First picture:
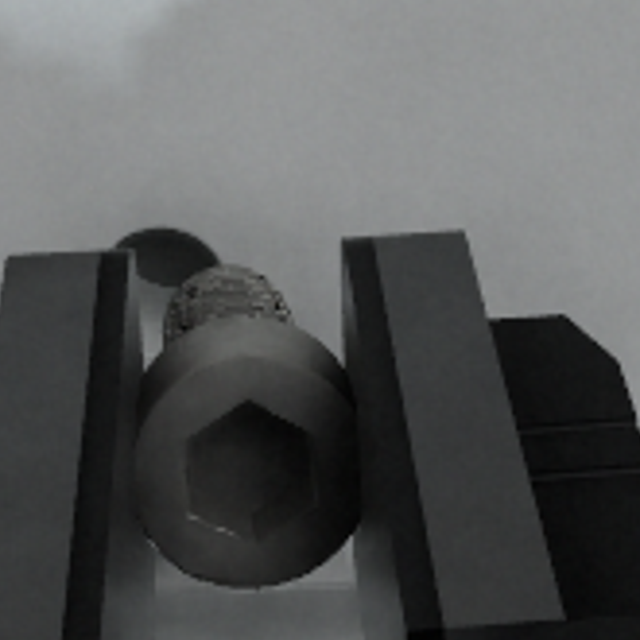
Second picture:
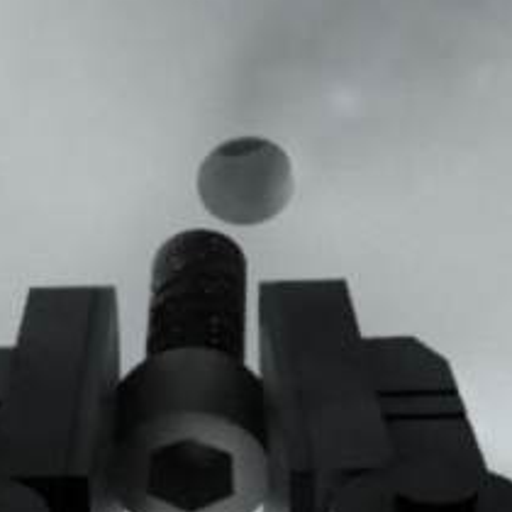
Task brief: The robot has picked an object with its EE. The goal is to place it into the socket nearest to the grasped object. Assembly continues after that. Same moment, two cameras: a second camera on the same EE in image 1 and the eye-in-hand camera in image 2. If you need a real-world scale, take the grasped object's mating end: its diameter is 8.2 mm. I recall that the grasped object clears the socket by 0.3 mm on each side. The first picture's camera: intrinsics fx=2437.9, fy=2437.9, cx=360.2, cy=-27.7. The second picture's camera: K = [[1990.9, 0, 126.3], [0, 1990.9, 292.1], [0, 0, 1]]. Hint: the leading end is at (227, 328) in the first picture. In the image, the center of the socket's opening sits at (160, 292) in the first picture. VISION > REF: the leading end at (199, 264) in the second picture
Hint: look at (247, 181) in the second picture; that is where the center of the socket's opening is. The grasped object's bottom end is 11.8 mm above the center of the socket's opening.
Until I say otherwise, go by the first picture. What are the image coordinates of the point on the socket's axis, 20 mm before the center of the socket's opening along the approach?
(136, 404)
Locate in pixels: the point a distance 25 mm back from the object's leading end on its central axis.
(248, 454)
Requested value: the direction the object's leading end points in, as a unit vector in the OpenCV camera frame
[-0.10, -0.13, 0.99]
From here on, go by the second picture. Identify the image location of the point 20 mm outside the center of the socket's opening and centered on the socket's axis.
(267, 293)
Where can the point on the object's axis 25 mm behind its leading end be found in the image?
(190, 448)
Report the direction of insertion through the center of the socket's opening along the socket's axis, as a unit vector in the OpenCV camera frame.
[-0.03, -0.52, 0.86]
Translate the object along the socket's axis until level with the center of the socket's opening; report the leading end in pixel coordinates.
(191, 199)
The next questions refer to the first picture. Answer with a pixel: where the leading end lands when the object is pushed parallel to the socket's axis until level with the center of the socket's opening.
(235, 267)
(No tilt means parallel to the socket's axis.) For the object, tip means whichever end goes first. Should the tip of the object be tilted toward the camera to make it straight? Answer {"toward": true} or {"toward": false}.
{"toward": true}
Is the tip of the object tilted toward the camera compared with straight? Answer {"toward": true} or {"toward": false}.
{"toward": false}
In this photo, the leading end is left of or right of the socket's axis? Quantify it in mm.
right, 4.8 mm
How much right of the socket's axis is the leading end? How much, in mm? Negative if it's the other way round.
4.8
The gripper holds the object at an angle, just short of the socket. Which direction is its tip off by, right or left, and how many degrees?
Left, 4 degrees
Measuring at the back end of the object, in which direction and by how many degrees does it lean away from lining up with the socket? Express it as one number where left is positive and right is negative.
-4°
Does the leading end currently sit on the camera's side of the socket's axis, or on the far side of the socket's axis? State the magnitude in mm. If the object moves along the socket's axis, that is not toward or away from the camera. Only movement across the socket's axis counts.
camera's side, 2.7 mm
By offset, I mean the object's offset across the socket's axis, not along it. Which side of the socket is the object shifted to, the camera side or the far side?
The camera side, 2.7 mm.
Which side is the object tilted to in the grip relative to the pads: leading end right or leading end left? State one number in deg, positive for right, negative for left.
-3
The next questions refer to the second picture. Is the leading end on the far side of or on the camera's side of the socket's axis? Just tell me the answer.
far side
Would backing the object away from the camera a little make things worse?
Yes
